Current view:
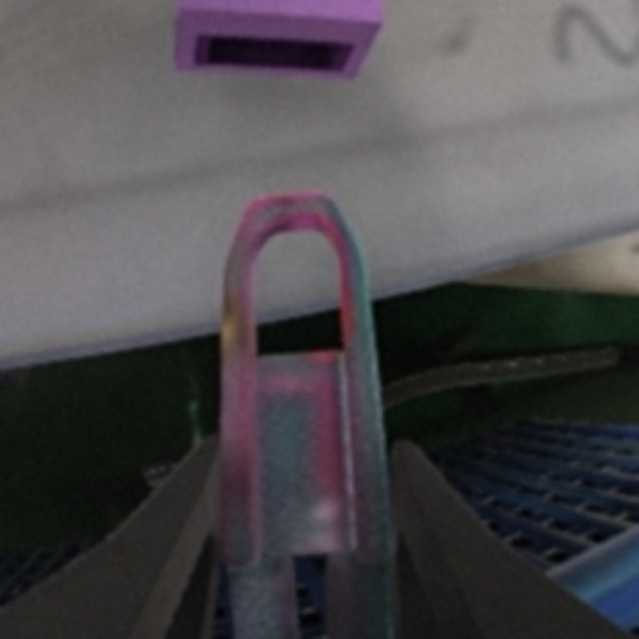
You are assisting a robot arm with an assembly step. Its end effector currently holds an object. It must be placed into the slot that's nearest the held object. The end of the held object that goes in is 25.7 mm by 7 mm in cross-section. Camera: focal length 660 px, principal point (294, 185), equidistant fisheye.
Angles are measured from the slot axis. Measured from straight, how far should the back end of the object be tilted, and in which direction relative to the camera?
8°, away from the camera
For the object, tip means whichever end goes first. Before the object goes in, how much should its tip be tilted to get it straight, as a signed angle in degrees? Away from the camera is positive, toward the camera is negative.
-8°
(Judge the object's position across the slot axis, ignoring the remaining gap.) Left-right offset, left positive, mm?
-2.3 mm
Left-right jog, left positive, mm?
2.3 mm
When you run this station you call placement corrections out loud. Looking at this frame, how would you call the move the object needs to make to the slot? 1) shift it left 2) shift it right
1
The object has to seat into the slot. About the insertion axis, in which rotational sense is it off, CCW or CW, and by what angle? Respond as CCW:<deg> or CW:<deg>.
CCW:18
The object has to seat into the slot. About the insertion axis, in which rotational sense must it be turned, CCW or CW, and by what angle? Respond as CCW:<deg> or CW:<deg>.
CW:18
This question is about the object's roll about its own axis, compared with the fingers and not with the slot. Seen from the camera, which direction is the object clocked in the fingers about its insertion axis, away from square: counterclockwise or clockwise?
counterclockwise
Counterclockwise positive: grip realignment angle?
-7°
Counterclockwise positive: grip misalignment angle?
+7°
